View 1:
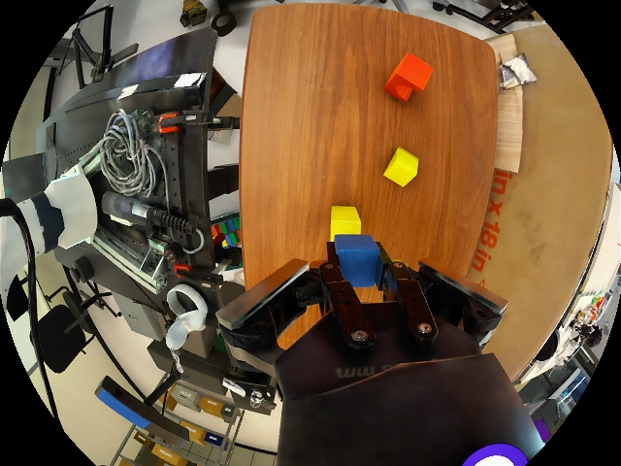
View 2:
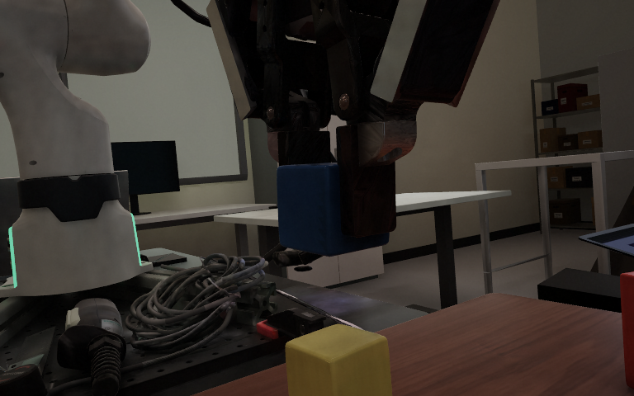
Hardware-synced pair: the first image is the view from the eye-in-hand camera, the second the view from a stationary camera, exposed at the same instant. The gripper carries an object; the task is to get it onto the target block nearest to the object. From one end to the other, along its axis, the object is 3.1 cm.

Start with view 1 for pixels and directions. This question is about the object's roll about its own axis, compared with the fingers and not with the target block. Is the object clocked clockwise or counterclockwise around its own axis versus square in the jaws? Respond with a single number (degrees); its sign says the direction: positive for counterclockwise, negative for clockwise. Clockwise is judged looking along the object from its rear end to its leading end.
-1

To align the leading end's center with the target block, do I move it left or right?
Left

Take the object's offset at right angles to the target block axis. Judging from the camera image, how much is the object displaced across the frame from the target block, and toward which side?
3 mm toward the right

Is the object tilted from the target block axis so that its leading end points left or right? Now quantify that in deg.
4° left

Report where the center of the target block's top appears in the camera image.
(345, 235)

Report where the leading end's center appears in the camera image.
(351, 251)

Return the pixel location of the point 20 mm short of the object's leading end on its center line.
(354, 262)

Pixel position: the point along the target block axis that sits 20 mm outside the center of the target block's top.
(346, 243)

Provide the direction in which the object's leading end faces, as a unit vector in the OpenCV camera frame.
[0.04, -0.35, 0.94]

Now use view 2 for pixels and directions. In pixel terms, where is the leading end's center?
(334, 245)

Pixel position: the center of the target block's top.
(335, 338)

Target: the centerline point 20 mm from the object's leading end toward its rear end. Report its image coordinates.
(332, 192)

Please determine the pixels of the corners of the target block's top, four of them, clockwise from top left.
(282, 341), (338, 321), (389, 335), (332, 359)

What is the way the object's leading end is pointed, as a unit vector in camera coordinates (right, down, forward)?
[0.04, 1.00, 0.09]

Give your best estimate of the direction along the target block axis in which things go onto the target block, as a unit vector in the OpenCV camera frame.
[0.08, 1.00, 0.04]

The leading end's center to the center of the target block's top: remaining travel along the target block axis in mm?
36 mm

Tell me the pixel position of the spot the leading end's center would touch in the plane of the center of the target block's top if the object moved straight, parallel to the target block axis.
(341, 339)

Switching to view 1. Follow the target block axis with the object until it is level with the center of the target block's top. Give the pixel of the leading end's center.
(348, 235)
